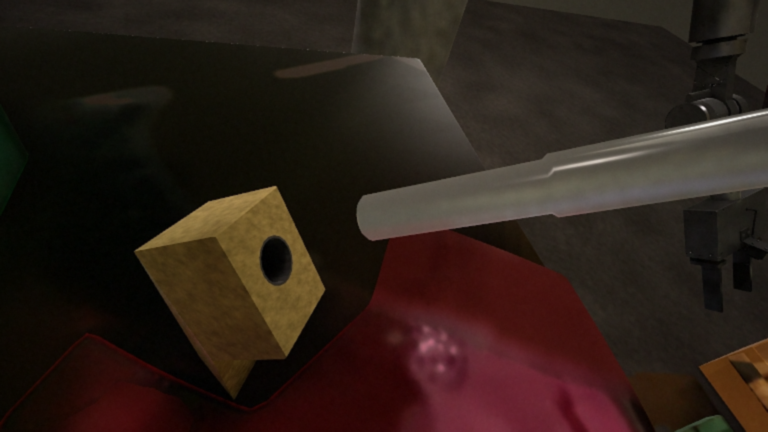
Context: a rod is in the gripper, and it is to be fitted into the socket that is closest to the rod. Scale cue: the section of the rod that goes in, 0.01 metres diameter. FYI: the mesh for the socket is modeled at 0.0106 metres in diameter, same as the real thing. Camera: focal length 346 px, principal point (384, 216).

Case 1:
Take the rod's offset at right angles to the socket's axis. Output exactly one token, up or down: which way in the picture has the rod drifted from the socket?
up
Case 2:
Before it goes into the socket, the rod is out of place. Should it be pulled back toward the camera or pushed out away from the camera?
Pulled back
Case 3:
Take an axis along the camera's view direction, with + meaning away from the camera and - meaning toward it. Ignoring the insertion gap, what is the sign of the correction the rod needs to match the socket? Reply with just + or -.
-
